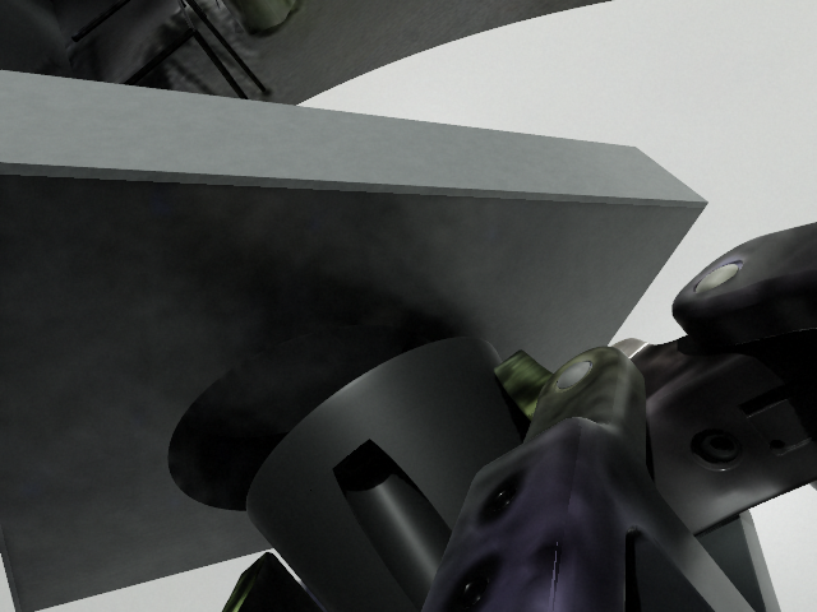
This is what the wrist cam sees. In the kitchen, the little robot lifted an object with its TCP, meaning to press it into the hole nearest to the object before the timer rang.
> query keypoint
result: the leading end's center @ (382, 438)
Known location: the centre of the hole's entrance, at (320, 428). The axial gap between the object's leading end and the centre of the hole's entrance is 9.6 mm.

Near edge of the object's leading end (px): (366, 372)
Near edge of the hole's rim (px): (278, 344)
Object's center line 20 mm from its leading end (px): (434, 516)
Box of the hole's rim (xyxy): [167, 325, 448, 510]
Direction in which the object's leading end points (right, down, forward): [-0.55, -0.68, 0.49]
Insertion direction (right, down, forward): [-0.40, -0.66, 0.63]
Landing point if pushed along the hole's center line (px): (367, 404)
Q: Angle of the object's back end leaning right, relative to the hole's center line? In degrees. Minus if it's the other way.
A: +9
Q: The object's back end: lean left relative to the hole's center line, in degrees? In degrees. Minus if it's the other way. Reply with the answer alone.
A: -9
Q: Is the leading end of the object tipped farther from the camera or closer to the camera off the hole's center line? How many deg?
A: Closer, 8°
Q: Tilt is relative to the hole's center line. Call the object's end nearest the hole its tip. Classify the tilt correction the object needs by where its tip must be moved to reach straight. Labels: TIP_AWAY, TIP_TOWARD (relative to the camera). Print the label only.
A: TIP_AWAY
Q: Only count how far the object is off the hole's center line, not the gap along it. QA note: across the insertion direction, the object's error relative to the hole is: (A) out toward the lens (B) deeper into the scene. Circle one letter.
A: A
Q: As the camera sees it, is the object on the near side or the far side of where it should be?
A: the near side
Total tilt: 12°
